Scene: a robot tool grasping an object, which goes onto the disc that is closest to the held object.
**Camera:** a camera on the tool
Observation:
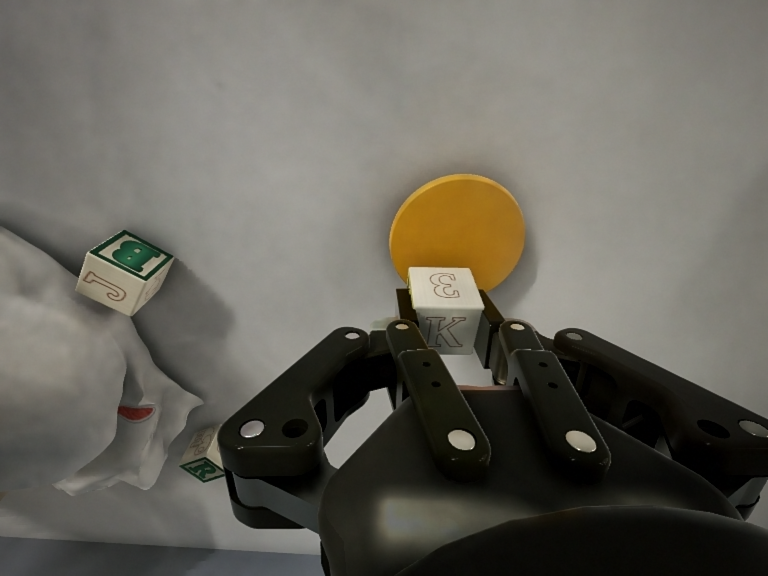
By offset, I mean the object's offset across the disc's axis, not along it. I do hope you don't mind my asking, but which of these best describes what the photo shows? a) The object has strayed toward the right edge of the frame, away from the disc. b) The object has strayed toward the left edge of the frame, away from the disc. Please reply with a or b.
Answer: b

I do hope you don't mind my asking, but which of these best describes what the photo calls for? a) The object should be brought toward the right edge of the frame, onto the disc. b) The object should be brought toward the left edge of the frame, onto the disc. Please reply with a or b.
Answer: a

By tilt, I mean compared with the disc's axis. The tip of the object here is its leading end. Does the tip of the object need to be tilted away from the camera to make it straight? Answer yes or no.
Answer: yes

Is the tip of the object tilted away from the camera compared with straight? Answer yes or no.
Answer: no

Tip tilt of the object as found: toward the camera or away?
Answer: As found, the tip is tilted 5° toward the camera.

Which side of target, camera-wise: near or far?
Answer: Far.
